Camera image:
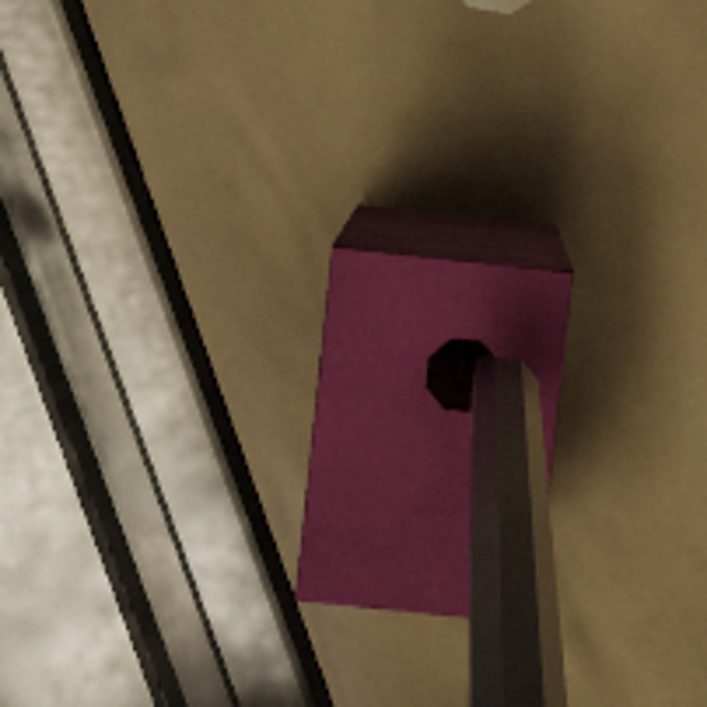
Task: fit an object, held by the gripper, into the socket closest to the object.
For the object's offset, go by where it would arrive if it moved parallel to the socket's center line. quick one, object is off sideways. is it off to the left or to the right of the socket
to the right
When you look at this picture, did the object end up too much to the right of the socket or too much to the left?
right
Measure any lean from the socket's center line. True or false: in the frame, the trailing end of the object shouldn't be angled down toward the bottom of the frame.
True
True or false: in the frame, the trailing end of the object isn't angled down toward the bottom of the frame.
False
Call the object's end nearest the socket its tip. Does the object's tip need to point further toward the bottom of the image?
Yes
